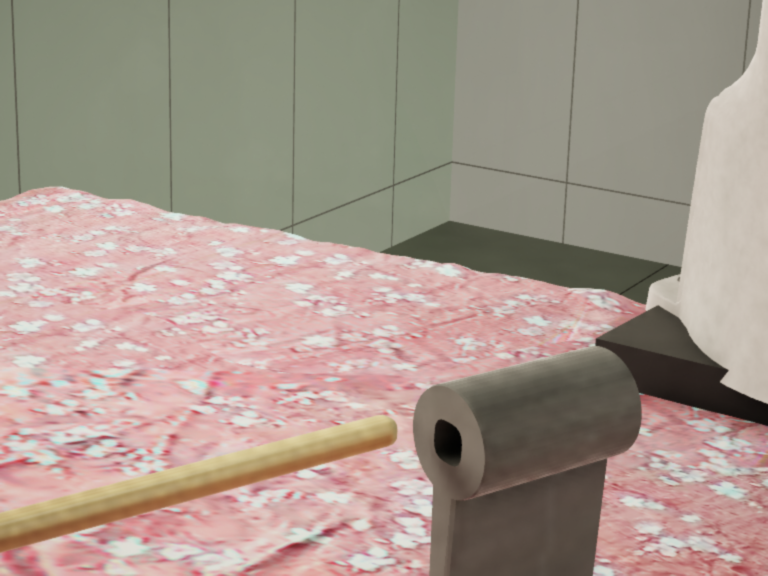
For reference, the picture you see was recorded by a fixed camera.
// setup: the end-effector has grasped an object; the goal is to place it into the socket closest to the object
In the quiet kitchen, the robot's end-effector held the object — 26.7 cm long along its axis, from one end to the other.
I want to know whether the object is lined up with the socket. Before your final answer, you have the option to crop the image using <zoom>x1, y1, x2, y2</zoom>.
<zoom>300, 300, 560, 560</zoom>
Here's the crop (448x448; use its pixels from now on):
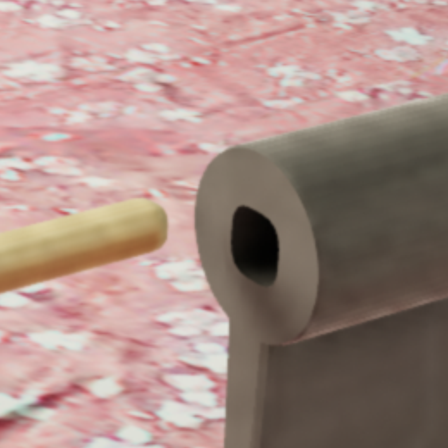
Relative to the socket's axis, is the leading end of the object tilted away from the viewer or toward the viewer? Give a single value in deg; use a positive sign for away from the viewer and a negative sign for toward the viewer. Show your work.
If it were straight, the object would be seen about 56° from end-on
It's seen about 57° from end-on
Its back end leans 57 - 56 = 1° away from the viewer, so its leading end points toward the viewer
=> -1
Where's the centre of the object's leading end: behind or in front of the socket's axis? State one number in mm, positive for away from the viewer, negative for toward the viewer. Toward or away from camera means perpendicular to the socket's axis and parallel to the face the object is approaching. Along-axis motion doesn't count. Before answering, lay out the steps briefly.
Leading end at [160, 220], socket at [254, 246]
Gap along the axis ≈ 8.4 mm
Pushed straight in, it lands at [210, 207]
Its miss has a component of 32.3 px away from the viewer
Scale that way ≈ 4.28 px/mm
Offset = 32.3 / 4.28 = 7.5 mm
=> 7.5
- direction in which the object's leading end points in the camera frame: [0.81, -0.17, 0.56]
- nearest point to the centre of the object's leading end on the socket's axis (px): [204, 260]
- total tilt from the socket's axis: 0°
